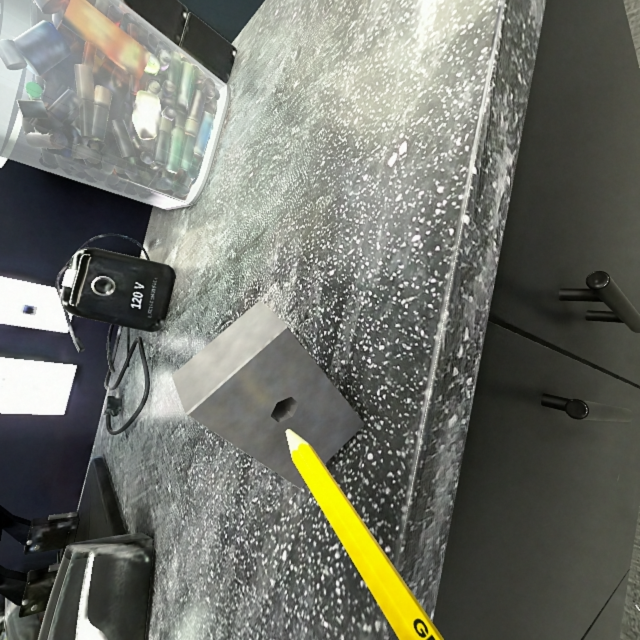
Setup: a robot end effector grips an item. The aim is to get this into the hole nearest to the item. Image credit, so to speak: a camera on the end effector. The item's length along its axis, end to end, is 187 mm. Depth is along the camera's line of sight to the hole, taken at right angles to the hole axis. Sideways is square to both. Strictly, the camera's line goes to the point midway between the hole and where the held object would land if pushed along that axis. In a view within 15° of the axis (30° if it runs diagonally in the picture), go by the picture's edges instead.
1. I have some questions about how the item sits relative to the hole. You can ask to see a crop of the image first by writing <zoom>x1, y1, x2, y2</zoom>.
<zoom>250, 390, 380, 520</zoom>
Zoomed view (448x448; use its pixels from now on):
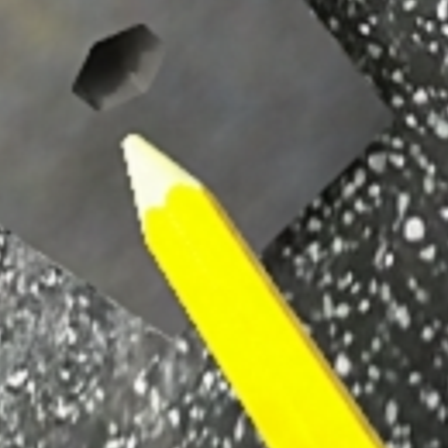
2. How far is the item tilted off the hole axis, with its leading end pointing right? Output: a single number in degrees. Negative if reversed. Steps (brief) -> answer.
Leading end at (129, 139)
30 mm back along its center line: (288, 387)
If it were straight, that would be at (297, 383)
The difference has a component of 10.0 px left
At about 13.03 px/mm, that's 10.0 / 13.03 = 0.8 mm
Its tail end leans asin(0.8 / 30) = 2° that way, so its leading end points right
So: 2
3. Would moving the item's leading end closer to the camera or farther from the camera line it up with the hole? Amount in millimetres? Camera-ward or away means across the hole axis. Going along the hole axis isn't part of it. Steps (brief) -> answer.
Leading end at (129, 139), hole at (120, 68)
Gap along the axis ≈ 6.0 mm
Pushed straight in, it lands at (103, 101)
Its miss has a component of 16.1 px farther from the camera
Scale that way ≈ 6.53 px/mm
Offset = 16.1 / 6.53 = 2.5 mm
So: closer, 2.5 mm
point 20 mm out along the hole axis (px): (219, 203)
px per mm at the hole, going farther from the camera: 6.6
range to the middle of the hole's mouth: 12.5 cm
